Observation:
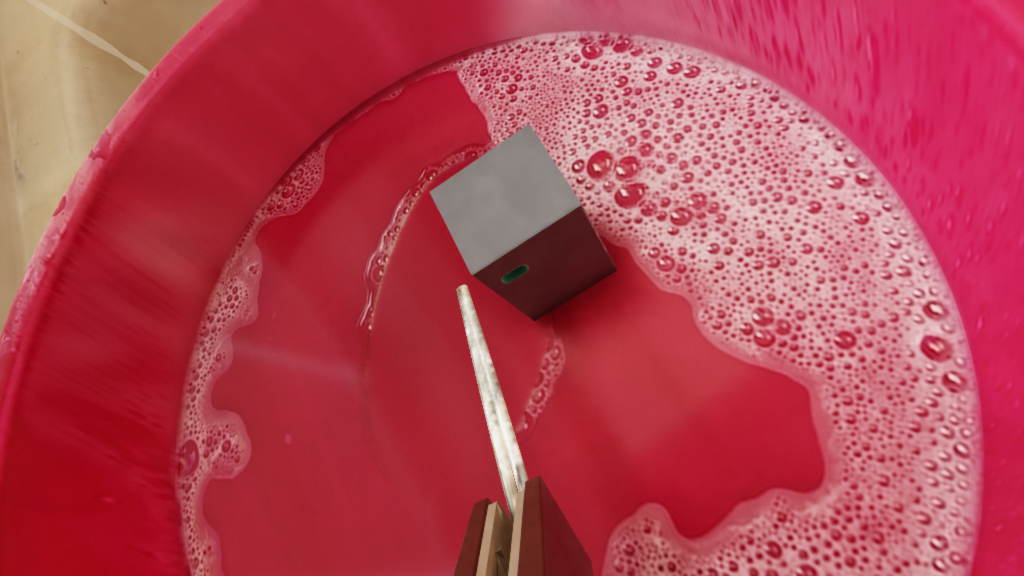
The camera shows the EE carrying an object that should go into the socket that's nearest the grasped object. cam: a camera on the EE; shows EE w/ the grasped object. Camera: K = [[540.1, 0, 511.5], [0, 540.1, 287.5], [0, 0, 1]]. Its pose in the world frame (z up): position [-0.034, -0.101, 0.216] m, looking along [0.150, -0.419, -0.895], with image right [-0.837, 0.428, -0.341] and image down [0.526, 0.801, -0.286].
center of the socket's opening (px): (515, 274)
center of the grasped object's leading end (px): (461, 286)
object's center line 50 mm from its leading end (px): (510, 465)
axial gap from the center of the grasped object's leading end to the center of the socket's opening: 3 mm
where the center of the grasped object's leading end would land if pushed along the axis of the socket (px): (457, 278)
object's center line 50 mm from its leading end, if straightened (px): (545, 458)
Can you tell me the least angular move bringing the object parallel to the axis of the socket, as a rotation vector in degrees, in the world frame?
[-11, 0, 6]
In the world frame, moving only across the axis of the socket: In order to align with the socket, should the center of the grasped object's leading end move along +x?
no
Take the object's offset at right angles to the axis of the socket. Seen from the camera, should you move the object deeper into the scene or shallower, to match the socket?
Deeper
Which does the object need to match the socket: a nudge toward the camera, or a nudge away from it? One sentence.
It needs a nudge away from the camera.
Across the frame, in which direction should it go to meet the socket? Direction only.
right
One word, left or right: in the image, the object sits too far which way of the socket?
left
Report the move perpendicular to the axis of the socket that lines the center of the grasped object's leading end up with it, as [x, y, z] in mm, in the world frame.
[-12.0, 0.0, -16.7]
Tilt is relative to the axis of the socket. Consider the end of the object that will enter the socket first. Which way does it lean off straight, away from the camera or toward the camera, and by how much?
Away from the camera, 9°
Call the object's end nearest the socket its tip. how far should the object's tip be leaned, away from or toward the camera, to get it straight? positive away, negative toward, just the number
-9°
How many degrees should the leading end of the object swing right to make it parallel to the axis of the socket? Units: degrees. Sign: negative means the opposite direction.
-8
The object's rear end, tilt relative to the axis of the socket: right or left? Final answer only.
left
